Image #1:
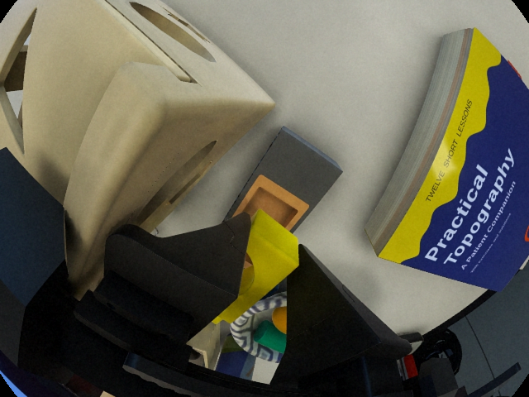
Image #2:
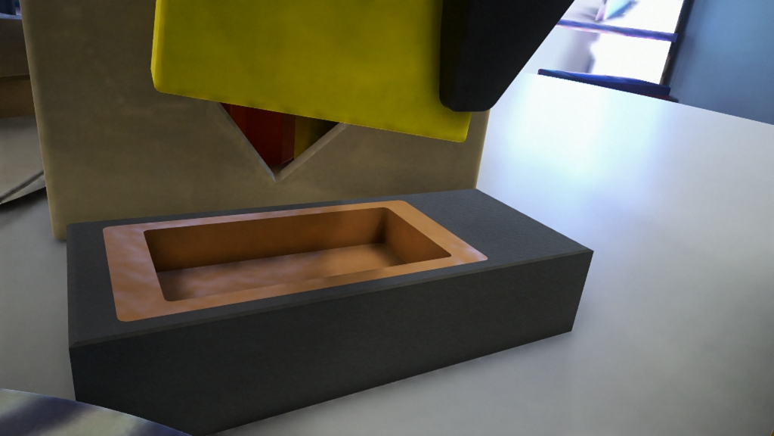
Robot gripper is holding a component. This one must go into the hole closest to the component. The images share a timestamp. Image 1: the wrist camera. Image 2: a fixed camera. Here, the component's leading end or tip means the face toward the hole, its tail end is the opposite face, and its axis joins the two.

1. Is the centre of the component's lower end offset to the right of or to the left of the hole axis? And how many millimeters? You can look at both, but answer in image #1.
right, 0.2 mm
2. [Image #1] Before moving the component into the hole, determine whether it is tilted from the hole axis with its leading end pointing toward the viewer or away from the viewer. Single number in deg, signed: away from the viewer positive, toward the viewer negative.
9
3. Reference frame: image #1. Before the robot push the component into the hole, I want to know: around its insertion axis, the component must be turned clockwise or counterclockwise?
Counterclockwise
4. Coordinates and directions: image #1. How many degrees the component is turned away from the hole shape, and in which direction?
6° clockwise
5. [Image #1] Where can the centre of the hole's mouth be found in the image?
[255, 230]
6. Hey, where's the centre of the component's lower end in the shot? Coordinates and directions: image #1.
[248, 256]
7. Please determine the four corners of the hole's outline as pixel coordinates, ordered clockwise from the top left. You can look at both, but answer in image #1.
[259, 185], [298, 211], [253, 265], [219, 246]
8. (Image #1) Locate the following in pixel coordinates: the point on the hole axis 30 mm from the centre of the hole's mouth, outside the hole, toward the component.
[248, 255]
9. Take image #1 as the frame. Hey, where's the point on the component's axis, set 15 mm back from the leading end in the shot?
[244, 269]
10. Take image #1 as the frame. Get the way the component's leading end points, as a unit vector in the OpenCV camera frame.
[0.09, -0.28, 0.96]
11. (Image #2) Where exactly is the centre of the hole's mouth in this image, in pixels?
[301, 243]
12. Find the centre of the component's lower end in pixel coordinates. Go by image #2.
[309, 109]
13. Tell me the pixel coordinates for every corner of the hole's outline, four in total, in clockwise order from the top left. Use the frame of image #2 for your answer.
[142, 230], [386, 206], [453, 256], [165, 303]
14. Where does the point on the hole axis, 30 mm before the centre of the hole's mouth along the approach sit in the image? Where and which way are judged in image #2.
[308, 113]
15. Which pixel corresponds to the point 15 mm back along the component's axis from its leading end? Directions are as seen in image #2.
[322, 34]
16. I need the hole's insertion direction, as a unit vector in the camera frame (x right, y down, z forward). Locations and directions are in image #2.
[-0.11, 0.92, 0.37]
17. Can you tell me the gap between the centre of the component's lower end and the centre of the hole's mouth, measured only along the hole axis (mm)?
30.9 mm
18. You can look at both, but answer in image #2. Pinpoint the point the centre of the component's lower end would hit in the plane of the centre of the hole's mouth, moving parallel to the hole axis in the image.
[302, 243]
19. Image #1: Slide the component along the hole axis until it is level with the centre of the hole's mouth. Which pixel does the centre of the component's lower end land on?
[256, 230]
